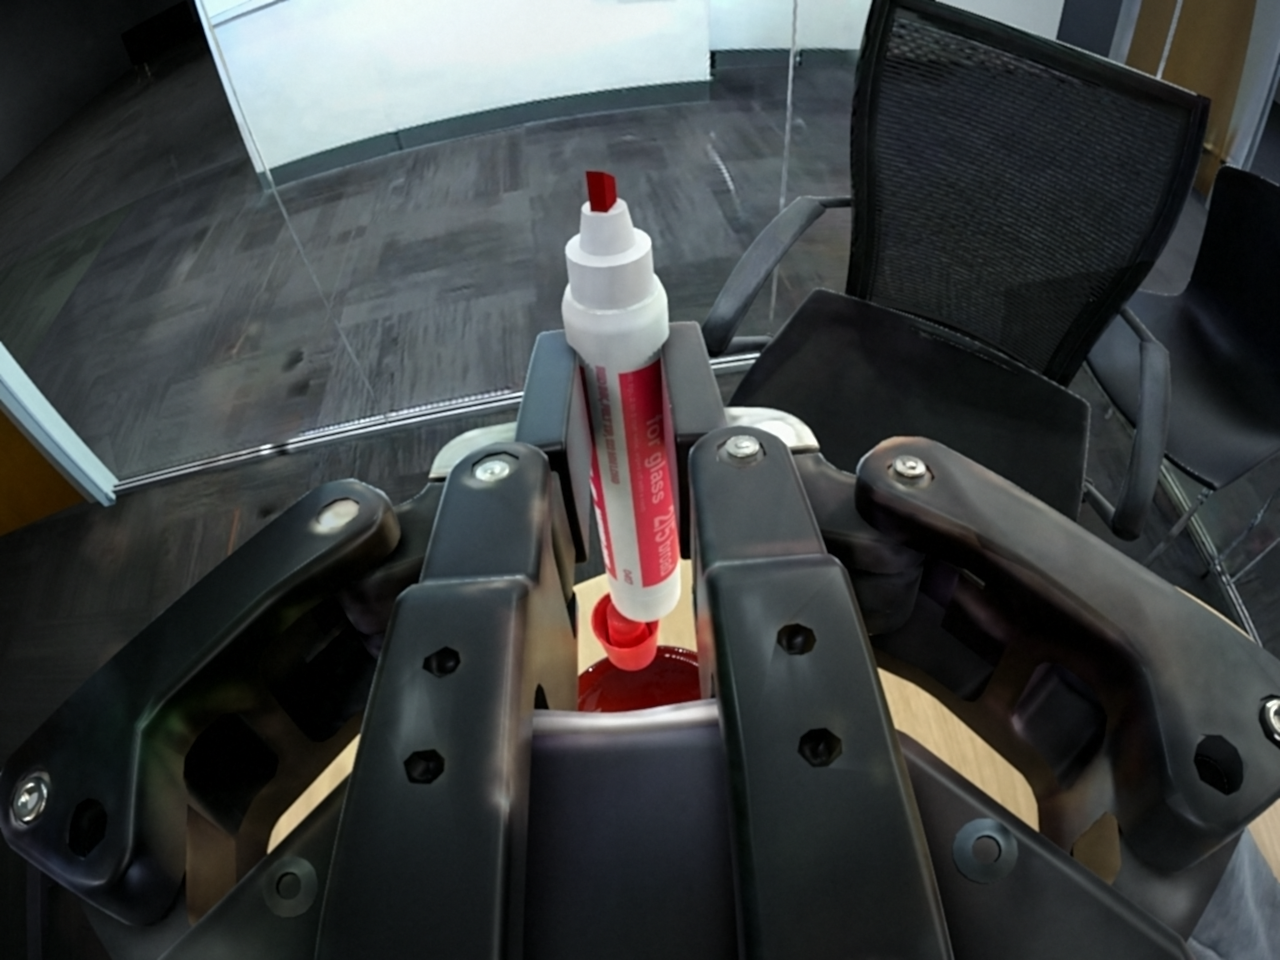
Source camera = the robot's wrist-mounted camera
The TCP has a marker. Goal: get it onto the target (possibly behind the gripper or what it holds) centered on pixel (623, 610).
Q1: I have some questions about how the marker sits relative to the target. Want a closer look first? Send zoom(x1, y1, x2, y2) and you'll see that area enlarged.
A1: zoom(580, 500, 720, 640)
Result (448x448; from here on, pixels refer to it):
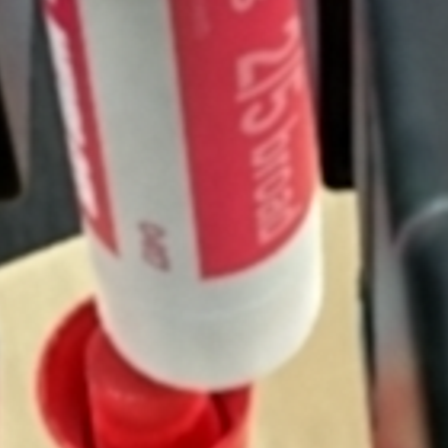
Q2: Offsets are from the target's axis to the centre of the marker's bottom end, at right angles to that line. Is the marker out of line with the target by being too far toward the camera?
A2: No
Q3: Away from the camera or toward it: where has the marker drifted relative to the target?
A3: Away from it
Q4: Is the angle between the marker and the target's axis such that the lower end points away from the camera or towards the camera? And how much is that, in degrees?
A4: 4° towards
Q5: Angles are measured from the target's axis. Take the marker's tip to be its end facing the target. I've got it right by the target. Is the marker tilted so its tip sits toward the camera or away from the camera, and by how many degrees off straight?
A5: Tip toward the camera, 4°
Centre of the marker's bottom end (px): [210, 295]
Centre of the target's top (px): [138, 352]
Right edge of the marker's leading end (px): [319, 276]
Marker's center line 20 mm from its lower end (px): [195, 159]
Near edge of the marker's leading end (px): [229, 391]
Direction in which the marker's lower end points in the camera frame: [0.06, 0.65, 0.76]
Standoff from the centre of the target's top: 2.9 mm
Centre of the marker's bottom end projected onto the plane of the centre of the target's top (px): [212, 311]
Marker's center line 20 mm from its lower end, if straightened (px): [193, 176]
